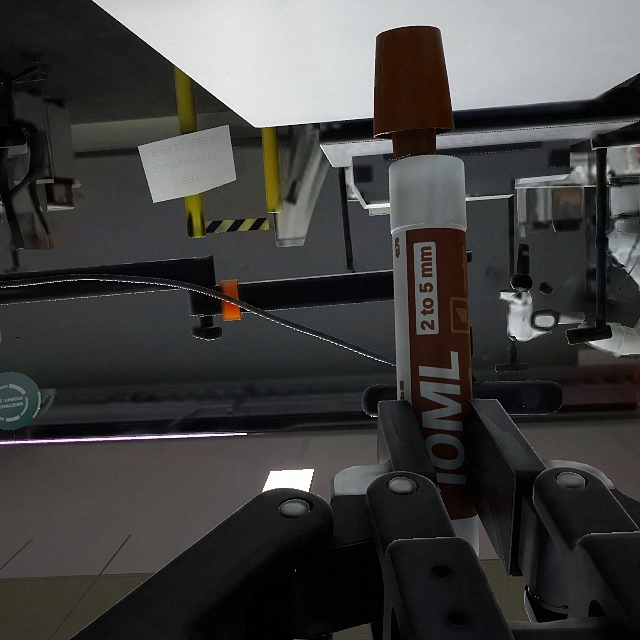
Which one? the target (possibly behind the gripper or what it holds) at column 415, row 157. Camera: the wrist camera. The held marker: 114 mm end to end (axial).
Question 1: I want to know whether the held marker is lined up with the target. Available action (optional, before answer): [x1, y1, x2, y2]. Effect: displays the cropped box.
[330, 130, 510, 310]
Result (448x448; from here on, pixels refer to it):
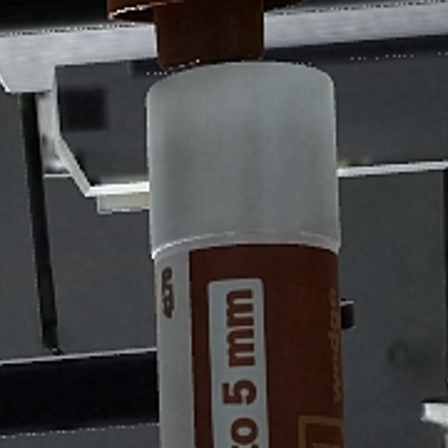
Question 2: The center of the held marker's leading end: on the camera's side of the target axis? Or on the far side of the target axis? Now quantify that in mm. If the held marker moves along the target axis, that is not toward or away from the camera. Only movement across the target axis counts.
Unclear from this view: probably between 7.0 mm to the camera's side and 6.0 mm to the far side. I'd look again from closer, or from another side.
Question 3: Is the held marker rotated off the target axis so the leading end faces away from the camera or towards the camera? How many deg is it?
Away, 13°
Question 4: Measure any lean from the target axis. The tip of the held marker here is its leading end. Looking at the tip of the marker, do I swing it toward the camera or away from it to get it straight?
Toward
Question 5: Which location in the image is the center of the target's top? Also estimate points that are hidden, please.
(211, 67)
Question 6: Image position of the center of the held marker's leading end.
(239, 88)
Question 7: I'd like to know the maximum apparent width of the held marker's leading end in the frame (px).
188 px
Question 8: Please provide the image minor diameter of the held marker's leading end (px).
54 px
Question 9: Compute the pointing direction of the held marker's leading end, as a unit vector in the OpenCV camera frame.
[-0.02, -1.00, 0.09]
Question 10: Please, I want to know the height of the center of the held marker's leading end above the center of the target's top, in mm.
2.1 mm
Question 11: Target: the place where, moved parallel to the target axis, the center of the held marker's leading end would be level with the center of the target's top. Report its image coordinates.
(237, 66)
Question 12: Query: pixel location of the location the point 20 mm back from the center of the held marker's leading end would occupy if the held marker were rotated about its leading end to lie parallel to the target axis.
(250, 297)
